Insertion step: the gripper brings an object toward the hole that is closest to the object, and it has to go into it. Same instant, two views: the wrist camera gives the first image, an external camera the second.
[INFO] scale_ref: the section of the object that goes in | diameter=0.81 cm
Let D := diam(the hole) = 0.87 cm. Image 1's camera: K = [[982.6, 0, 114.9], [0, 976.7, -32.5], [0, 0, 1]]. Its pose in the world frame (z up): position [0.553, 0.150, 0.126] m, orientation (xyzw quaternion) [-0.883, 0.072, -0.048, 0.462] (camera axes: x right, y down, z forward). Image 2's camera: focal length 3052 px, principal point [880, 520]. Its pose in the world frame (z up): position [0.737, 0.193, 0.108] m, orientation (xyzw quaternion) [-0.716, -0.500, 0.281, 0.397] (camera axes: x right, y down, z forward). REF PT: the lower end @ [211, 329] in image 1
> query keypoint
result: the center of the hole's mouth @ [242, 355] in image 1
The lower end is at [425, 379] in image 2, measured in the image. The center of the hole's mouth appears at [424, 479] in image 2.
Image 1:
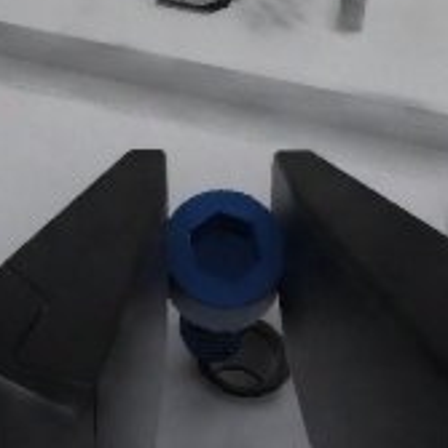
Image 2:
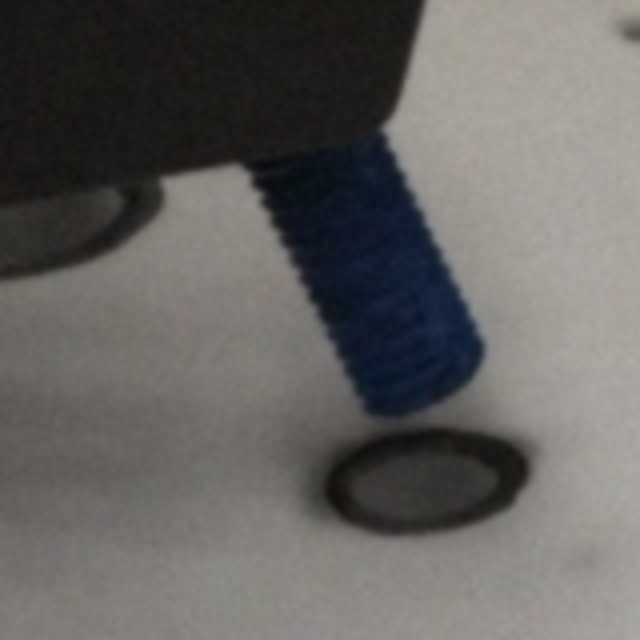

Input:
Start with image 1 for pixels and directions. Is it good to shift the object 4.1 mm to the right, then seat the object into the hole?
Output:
Not yet. Swing the object's rear end 19° further from the camera, pivoting on its lower end. Then make that move, and push it straight in.

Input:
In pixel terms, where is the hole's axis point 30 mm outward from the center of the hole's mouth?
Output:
[267, 191]

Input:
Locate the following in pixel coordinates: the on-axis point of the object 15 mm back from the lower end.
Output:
[218, 288]

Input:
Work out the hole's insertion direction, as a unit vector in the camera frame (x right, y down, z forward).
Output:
[-0.02, 0.82, 0.57]

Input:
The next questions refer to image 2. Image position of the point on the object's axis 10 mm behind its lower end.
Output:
[355, 236]

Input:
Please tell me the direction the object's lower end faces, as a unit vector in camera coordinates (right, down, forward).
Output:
[0.33, 0.80, 0.50]

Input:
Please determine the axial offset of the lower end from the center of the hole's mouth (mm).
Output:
4.4

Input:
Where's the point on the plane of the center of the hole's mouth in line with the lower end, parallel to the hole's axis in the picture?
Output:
[432, 443]

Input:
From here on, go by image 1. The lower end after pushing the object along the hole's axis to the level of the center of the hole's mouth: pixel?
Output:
[209, 350]

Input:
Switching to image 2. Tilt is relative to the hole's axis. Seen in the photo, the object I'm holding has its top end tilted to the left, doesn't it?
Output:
Yes

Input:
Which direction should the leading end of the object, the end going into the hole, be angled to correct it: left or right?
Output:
left
